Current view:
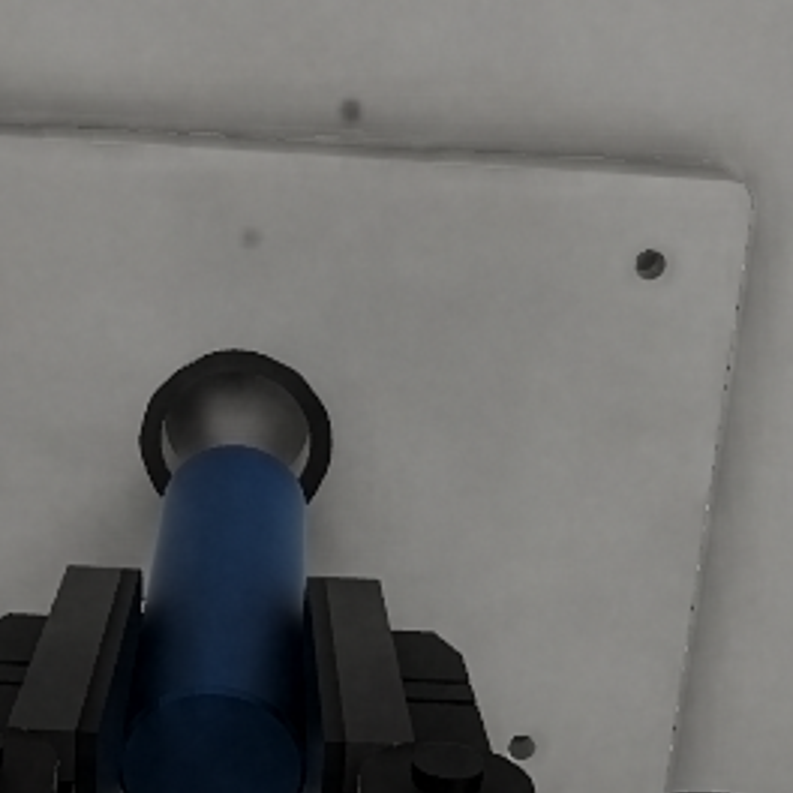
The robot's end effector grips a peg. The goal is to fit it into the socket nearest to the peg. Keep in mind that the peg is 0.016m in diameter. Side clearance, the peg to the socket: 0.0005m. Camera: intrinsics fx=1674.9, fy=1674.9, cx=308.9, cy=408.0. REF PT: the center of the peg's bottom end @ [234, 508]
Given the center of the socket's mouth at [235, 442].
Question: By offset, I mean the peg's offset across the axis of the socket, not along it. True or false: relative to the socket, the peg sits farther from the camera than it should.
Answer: True

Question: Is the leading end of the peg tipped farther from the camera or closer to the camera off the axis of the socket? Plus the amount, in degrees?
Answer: Closer, 4°

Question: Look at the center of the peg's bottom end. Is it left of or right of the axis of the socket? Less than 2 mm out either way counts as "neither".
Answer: neither
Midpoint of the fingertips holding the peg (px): [217, 700]
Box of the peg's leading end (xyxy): [162, 443, 306, 572]
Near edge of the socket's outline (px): [240, 370]
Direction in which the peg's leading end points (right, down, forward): [0.00, -0.39, 0.92]
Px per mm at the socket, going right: 8.8
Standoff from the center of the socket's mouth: 7.2 mm
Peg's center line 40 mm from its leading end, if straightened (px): [223, 677]
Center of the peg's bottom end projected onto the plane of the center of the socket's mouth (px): [235, 485]
